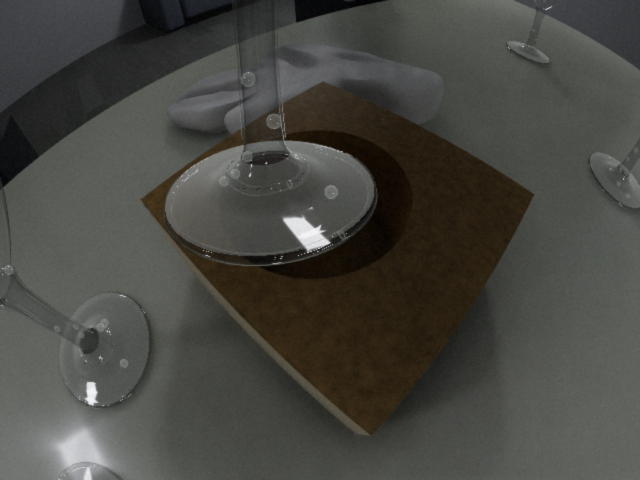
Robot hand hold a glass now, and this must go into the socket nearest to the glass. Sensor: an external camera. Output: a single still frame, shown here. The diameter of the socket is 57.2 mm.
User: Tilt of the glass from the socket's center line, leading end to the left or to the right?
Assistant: Left

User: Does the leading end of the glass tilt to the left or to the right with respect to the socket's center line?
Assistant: Left

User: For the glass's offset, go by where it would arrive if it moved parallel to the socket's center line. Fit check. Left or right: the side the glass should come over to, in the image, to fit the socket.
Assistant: Right

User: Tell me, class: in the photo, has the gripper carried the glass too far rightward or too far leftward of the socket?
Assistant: It has carried it too far leftward.

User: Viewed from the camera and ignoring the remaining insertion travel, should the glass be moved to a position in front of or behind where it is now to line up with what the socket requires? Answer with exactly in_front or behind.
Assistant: behind

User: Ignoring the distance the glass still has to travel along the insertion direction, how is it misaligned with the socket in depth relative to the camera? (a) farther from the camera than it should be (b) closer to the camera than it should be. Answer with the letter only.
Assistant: b

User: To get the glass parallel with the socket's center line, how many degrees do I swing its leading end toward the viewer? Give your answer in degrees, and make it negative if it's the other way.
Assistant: -15.4
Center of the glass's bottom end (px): (268, 192)
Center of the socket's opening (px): (314, 190)
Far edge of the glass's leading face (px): (265, 148)
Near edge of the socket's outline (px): (332, 277)
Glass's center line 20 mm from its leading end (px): (262, 119)
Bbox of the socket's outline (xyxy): [218, 130, 412, 279]
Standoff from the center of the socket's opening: 0.8 cm
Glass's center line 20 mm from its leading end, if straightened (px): (255, 131)
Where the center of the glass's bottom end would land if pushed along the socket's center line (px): (273, 211)
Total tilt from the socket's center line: 16.2°
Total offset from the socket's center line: 1.4 cm
